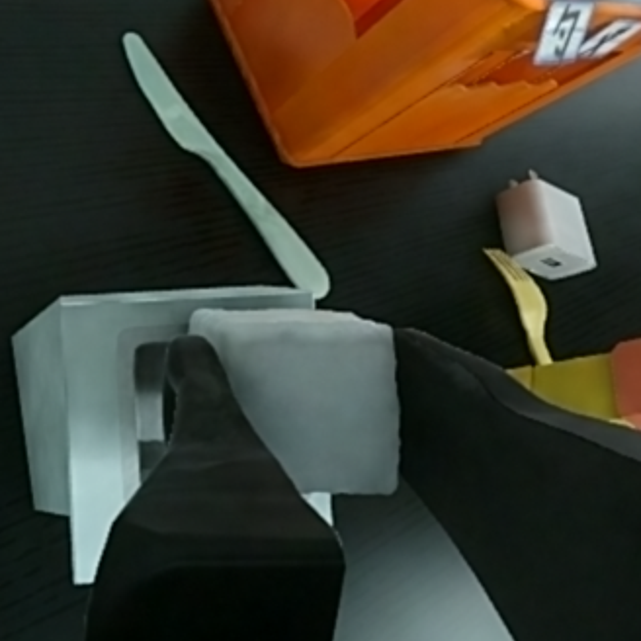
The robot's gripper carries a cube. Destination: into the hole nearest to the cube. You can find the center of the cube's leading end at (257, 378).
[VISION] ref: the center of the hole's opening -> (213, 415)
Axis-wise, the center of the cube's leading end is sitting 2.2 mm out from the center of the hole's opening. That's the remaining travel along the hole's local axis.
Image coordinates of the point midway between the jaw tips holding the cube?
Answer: (275, 372)
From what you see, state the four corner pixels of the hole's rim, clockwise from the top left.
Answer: (131, 342), (284, 334), (296, 489), (140, 497)
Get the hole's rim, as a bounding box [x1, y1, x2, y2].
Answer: [131, 334, 296, 497]
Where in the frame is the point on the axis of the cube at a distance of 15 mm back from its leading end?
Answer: (282, 392)
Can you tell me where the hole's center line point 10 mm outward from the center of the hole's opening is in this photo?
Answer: (225, 427)
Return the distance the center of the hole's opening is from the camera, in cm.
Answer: 13.9 cm
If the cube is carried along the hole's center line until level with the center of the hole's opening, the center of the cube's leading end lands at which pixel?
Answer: (254, 377)
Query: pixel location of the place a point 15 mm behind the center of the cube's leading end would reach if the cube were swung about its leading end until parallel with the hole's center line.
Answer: (283, 393)
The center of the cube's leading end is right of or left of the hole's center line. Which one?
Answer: Right
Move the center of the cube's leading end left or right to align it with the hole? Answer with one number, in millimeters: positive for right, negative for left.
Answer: -10.0
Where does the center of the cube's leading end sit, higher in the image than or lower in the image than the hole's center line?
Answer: Higher
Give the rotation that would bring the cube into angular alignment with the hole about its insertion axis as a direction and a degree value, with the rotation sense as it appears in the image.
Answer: anticlockwise 3 deg
